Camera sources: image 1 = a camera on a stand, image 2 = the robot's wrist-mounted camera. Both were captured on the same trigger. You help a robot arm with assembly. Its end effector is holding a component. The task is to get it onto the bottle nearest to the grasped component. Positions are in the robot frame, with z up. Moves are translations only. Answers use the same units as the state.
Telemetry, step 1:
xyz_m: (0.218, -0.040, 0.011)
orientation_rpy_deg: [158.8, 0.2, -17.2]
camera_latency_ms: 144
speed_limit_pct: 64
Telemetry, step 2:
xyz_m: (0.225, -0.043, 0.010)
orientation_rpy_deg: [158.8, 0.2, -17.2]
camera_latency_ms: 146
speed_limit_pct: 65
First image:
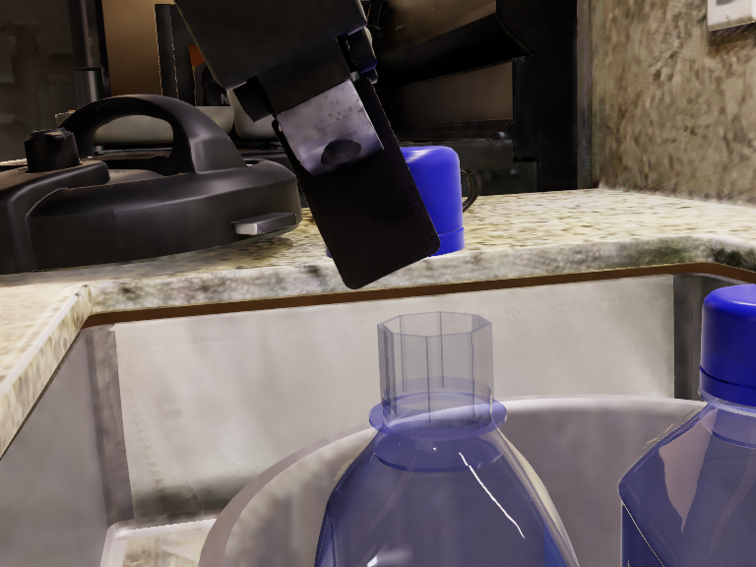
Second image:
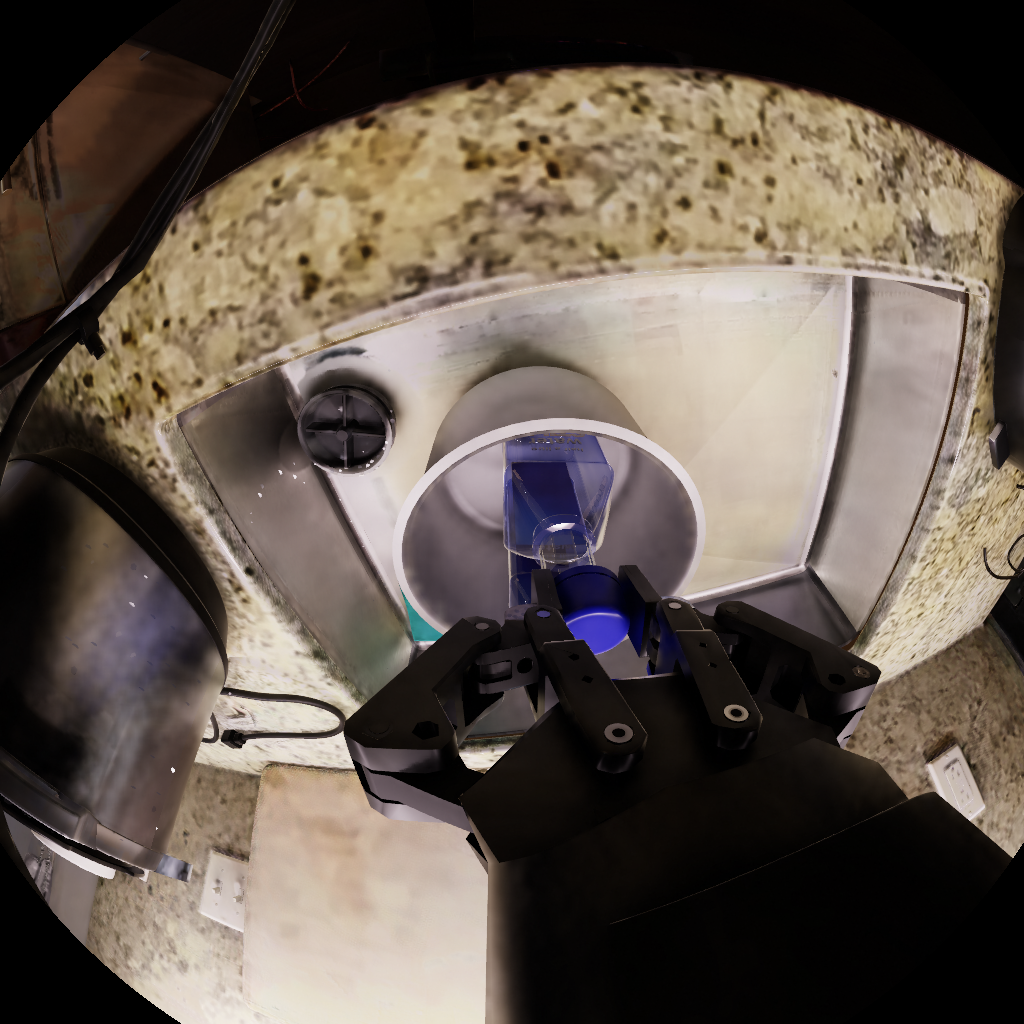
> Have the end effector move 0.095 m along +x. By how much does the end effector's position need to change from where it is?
(0.095, 0.000, 0.000)
